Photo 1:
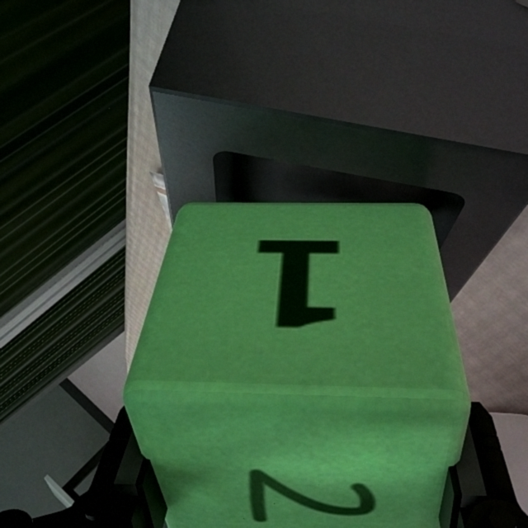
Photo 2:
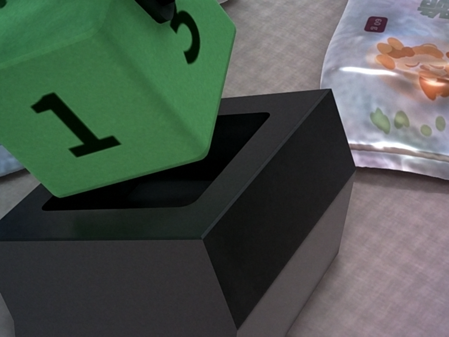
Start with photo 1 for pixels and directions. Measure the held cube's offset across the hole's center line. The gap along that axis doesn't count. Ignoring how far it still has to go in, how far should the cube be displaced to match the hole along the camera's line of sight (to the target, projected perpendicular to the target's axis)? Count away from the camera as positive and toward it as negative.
-1 mm
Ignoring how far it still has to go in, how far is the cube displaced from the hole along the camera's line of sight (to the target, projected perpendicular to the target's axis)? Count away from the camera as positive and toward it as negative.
+1 mm
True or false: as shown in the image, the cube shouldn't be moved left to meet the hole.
True
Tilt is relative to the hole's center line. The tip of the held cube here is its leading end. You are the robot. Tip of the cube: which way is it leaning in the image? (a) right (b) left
b
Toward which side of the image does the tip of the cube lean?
Left
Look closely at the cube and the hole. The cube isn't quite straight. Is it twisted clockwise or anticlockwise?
anticlockwise
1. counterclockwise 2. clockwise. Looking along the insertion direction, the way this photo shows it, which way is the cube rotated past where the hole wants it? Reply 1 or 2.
1
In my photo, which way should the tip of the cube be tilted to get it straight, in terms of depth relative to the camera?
Toward the camera
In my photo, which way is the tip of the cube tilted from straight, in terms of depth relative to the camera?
Away from the camera
